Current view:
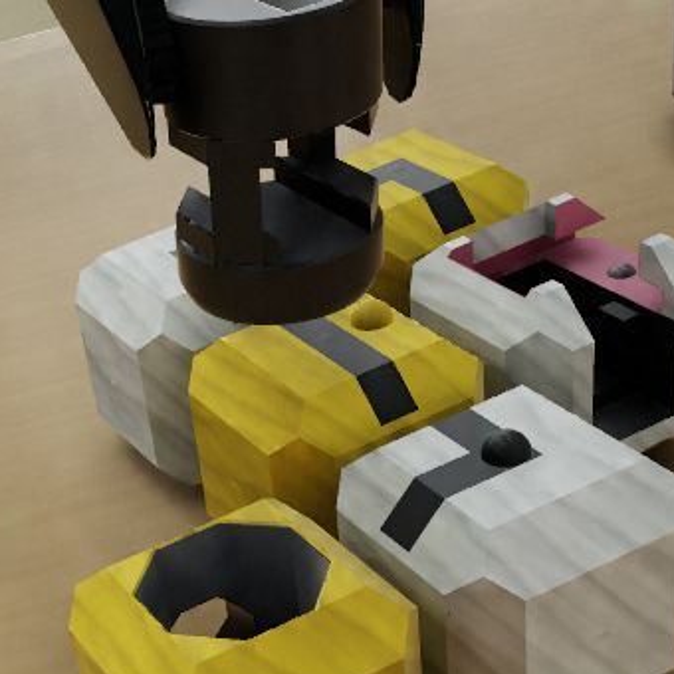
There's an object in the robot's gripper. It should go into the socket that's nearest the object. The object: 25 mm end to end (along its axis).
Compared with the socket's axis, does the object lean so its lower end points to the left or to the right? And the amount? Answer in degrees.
Left, 3 degrees

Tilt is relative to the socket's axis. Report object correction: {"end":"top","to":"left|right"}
{"end":"top","to":"left"}

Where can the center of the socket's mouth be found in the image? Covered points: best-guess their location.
x=231, y=577

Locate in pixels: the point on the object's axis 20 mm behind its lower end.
x=269, y=52

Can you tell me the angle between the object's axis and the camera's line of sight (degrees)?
63 degrees

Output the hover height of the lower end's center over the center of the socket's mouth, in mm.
30.4 mm

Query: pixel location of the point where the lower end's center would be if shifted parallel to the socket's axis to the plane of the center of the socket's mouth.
x=311, y=565

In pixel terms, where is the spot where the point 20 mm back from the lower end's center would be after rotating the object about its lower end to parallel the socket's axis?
x=255, y=55
